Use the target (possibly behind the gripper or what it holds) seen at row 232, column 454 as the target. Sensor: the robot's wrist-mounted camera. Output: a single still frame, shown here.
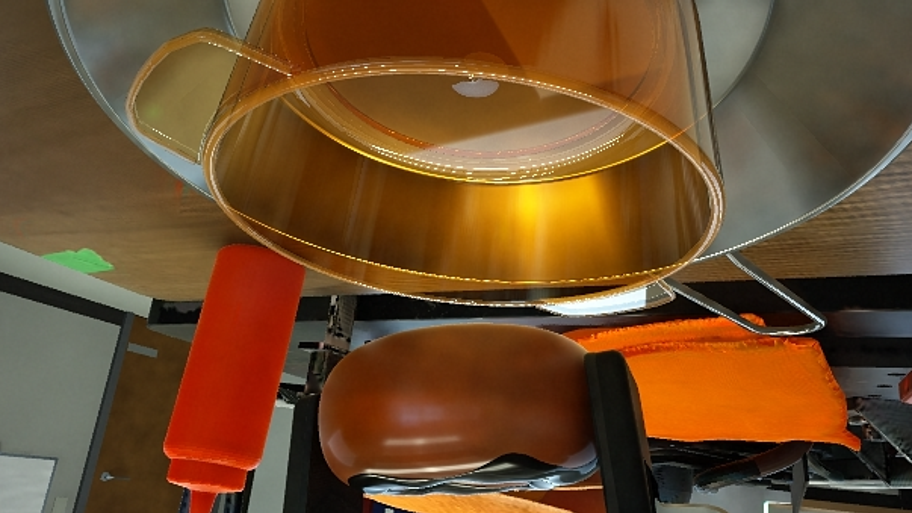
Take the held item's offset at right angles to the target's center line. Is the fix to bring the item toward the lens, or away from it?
Toward the lens, 28 mm.
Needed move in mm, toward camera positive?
28 mm
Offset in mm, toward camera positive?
-28 mm
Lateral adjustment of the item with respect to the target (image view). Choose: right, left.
Left
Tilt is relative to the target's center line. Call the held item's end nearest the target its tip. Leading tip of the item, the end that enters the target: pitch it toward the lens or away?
Toward the lens
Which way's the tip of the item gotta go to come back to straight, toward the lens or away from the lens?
Toward
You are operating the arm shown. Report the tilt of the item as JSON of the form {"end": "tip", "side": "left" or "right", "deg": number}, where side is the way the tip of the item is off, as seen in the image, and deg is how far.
{"end": "tip", "side": "left", "deg": 8}
